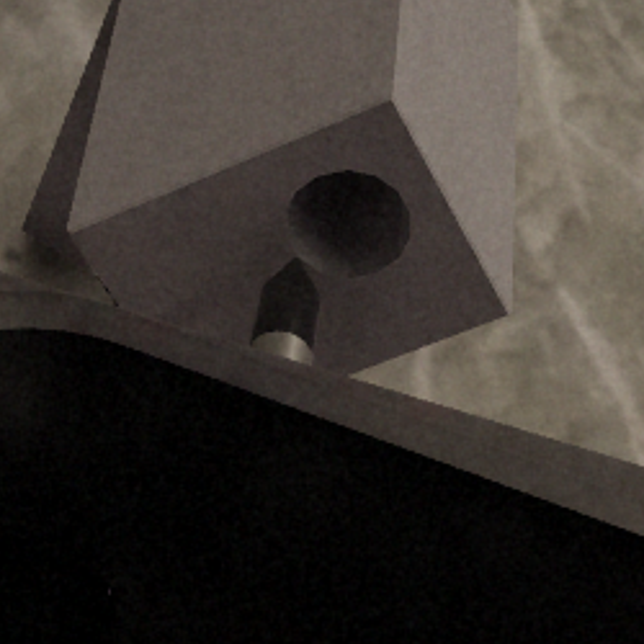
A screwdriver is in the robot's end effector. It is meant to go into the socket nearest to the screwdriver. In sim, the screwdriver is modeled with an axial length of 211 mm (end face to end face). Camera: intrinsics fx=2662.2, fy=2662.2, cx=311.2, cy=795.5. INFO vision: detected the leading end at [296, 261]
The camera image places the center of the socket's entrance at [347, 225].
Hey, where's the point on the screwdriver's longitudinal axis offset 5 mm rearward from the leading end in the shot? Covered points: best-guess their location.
[291, 294]
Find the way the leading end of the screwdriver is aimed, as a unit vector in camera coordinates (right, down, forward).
[0.10, -0.75, 0.65]
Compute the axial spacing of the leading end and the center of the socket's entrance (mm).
3.3 mm
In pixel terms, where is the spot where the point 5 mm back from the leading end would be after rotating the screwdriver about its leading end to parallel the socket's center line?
[292, 291]
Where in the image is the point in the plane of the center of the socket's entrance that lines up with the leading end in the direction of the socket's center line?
[298, 242]
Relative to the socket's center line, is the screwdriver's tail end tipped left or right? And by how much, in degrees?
Left, 1 degree
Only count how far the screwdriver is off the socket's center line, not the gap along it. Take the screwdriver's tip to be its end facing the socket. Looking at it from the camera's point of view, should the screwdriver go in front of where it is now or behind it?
front
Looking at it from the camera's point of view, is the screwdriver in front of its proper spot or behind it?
behind
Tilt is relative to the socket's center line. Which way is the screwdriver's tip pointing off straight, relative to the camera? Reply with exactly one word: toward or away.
toward
